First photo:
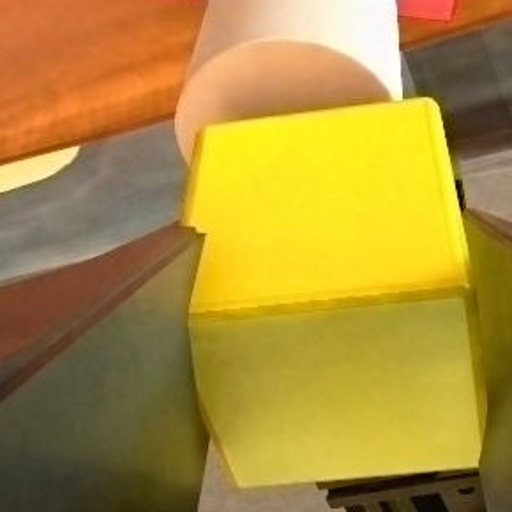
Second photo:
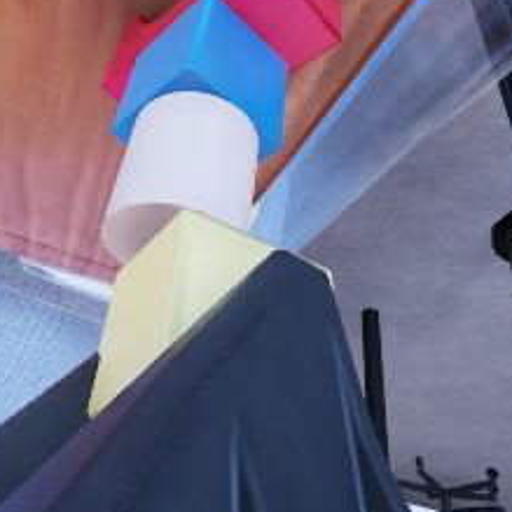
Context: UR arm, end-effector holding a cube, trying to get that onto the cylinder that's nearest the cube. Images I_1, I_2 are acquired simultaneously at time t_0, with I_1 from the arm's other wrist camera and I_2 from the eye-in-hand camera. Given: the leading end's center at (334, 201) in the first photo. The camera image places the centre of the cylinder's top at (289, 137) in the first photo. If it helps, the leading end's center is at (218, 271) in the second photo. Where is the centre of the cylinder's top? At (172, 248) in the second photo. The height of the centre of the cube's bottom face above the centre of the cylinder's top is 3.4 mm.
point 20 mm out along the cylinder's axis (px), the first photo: (275, 255)
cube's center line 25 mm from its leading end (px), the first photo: (335, 374)
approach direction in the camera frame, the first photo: [0.03, -0.56, 0.82]
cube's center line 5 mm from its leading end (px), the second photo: (216, 295)
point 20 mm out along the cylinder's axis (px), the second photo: (150, 346)
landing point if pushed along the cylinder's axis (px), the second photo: (220, 256)
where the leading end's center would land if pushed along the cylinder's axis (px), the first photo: (335, 183)
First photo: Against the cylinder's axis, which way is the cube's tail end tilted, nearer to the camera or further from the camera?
further
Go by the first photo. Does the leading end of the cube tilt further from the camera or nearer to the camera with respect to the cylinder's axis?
nearer
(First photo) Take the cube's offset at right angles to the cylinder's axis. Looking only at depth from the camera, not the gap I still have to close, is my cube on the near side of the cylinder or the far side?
It's on the far side.
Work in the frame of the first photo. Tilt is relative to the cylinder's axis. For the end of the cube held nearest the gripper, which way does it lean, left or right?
right
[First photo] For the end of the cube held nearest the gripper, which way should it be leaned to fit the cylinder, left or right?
left
